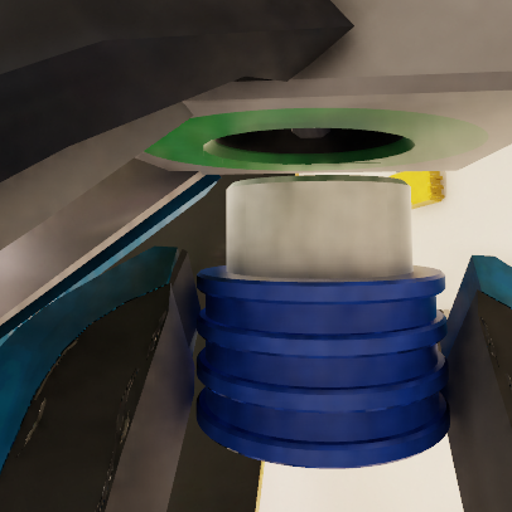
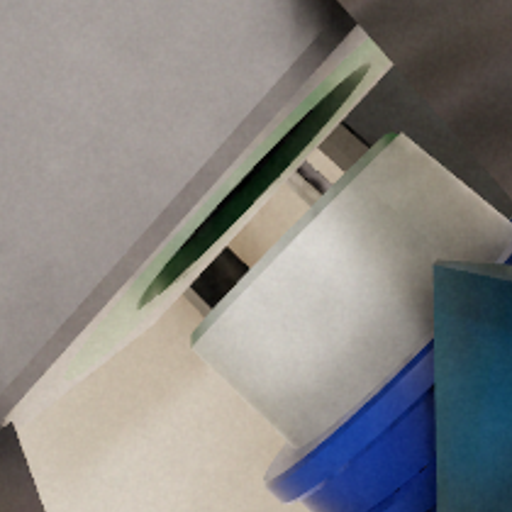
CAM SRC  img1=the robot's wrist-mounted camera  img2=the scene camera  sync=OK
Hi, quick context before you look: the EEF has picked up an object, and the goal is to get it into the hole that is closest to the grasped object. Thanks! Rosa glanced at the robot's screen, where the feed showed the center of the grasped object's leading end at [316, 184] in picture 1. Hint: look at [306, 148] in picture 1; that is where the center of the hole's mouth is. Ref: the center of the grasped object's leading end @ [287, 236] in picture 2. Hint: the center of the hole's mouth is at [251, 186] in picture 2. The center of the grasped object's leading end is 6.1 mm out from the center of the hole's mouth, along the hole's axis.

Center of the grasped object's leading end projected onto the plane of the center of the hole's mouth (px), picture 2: [243, 196]

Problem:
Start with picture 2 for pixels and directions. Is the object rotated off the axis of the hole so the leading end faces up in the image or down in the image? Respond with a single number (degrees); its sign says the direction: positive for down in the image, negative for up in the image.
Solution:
0

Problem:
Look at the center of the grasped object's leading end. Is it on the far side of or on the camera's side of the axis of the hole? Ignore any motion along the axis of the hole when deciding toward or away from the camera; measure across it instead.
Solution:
Far side

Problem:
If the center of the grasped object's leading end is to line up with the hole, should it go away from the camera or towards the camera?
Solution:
Towards
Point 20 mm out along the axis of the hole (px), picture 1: [308, 263]
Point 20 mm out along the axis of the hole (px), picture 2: [405, 321]
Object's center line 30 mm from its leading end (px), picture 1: [319, 356]
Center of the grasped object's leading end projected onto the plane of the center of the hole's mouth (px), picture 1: [316, 150]
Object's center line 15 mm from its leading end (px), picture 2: [402, 338]

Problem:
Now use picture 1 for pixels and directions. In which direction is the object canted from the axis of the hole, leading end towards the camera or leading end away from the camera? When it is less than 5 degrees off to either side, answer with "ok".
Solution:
ok
